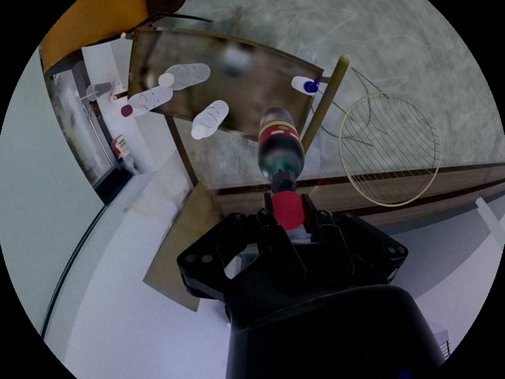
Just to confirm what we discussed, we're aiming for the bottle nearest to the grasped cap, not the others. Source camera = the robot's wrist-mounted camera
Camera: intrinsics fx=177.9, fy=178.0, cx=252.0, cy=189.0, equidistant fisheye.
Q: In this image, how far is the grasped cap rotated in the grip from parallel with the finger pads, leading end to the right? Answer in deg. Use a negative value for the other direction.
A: 0
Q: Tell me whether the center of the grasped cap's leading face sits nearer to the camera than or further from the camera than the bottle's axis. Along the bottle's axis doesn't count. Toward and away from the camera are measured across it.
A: Further
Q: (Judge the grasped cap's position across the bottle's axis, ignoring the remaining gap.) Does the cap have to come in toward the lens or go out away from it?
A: in
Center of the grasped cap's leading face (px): (285, 203)
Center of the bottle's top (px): (283, 188)
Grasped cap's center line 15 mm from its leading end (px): (287, 215)
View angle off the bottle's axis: 40 deg
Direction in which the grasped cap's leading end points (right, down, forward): [0.03, -0.63, 0.77]
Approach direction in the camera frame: [0.07, -0.64, 0.77]
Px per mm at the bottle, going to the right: 1.0
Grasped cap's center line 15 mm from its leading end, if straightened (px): (286, 215)
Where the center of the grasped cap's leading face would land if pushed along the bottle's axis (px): (284, 192)
